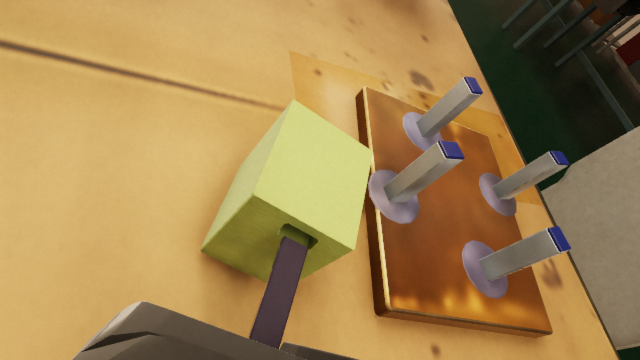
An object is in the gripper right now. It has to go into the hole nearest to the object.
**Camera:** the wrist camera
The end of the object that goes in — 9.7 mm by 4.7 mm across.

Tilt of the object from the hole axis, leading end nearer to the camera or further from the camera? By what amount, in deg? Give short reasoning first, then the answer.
Leading end at (295, 243)
30 mm back along its center line: (265, 335)
If it were straight, that would be at (267, 334)
The difference has a component of 1.9 px further from the camera
At about 1.16 px/mm, that's 1.9 / 1.16 = 1.6 mm
Its tail end leans asin(1.6 / 30) = 3° that way, so its leading end points nearer to the camera
Answer: Nearer, 3 degrees
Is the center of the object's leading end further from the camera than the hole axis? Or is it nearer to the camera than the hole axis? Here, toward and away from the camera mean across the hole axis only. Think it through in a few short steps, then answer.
Leading end at (295, 243), hole at (297, 237)
Gap along the axis ≈ 3.8 mm
Pushed straight in, it lands at (298, 233)
Its miss has a component of 3.7 px nearer to the camera
Scale that way ≈ 1.59 px/mm
Offset = 3.7 / 1.59 = 2.3 mm
Answer: Nearer
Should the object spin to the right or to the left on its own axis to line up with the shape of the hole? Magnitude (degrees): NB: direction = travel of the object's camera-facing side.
Right, 3 degrees
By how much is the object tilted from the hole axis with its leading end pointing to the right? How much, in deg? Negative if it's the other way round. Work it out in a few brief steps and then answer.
Leading end at (295, 243)
30 mm back along its center line: (265, 335)
If it were straight, that would be at (267, 334)
The difference has a component of 1.8 px to the left
At about 3.62 px/mm, that's 1.8 / 3.62 = 0.5 mm
Its tail end leans asin(0.5 / 30) = 1° that way, so its leading end points to the right
Answer: +1
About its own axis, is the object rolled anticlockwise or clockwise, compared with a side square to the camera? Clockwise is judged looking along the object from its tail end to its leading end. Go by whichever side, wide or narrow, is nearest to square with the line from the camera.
Clockwise
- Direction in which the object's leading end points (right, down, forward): [0.24, -0.76, 0.60]
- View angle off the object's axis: 63 degrees
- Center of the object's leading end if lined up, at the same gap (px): (294, 246)
